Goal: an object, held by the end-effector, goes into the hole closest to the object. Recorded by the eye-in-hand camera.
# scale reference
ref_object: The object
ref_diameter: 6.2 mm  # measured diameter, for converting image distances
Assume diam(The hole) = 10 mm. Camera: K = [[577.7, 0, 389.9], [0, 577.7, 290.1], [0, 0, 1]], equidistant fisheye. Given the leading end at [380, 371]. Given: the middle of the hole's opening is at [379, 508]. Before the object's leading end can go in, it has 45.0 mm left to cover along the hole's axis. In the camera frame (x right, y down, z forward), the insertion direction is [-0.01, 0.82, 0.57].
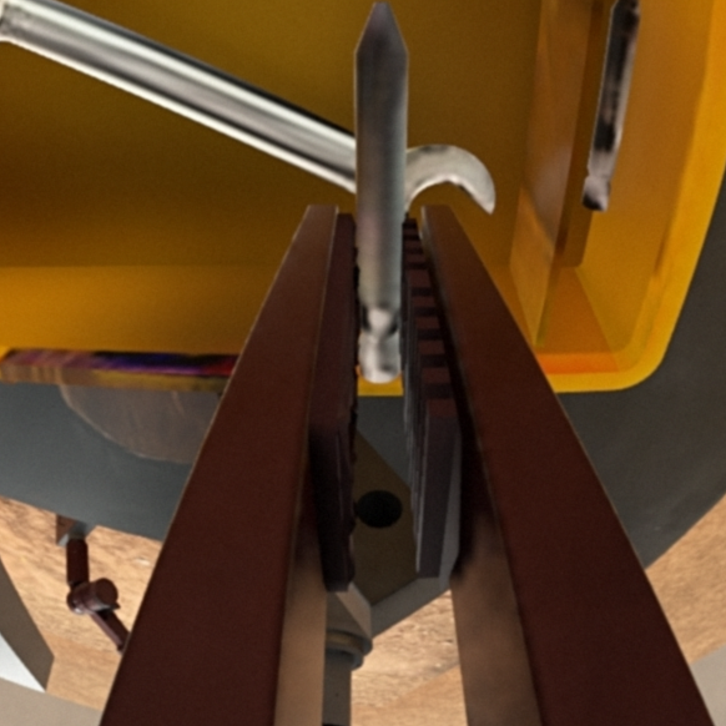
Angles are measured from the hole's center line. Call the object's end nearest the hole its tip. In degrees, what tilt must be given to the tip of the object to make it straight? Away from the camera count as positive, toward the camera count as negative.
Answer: +3°
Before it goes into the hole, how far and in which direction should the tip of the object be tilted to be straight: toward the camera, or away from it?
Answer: 3° away from the camera
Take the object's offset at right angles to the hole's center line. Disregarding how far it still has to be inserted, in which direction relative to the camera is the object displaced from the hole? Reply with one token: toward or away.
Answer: toward
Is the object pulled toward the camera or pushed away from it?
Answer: pulled
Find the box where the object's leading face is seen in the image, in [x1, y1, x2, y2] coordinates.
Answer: [359, 358, 400, 384]
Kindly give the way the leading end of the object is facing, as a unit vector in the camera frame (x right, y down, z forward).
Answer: [-0.01, 0.85, 0.52]
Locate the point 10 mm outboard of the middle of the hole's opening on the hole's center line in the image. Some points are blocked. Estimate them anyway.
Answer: [379, 481]
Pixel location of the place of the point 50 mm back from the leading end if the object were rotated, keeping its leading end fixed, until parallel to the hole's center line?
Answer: [382, 30]
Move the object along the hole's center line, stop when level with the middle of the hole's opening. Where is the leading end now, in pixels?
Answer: [379, 527]
